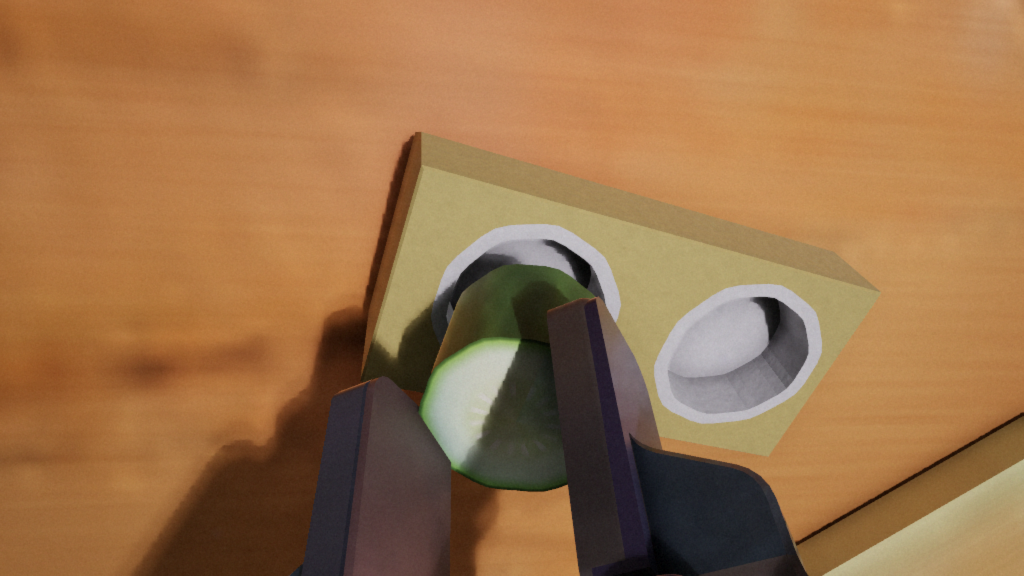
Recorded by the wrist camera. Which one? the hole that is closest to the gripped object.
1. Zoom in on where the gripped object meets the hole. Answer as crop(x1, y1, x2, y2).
crop(380, 190, 710, 520)
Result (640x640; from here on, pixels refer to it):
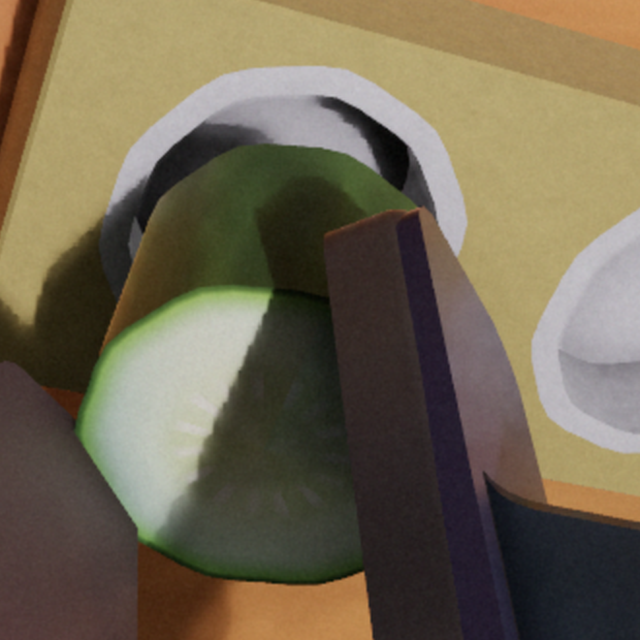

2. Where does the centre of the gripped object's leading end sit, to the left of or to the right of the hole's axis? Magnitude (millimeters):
left, 0.7 mm

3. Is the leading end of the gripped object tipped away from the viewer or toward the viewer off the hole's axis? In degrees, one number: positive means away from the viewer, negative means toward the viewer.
4

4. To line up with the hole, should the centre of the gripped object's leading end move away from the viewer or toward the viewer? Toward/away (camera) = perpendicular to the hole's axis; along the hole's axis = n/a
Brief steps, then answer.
Leading end at (290, 289), hole at (284, 234)
Gap along the axis ≈ 13.6 mm
Pushed straight in, it lands at (271, 214)
Its miss has a component of 22.9 px toward the viewer
Scale that way ≈ 8.04 px/mm
Offset = 22.9 / 8.04 = 2.8 mm
Final answer: away

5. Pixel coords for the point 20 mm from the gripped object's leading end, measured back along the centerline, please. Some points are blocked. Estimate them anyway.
(266, 425)

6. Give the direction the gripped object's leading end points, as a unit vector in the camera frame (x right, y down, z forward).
[0.12, -0.49, 0.87]

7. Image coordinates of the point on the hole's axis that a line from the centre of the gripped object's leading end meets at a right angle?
(303, 310)
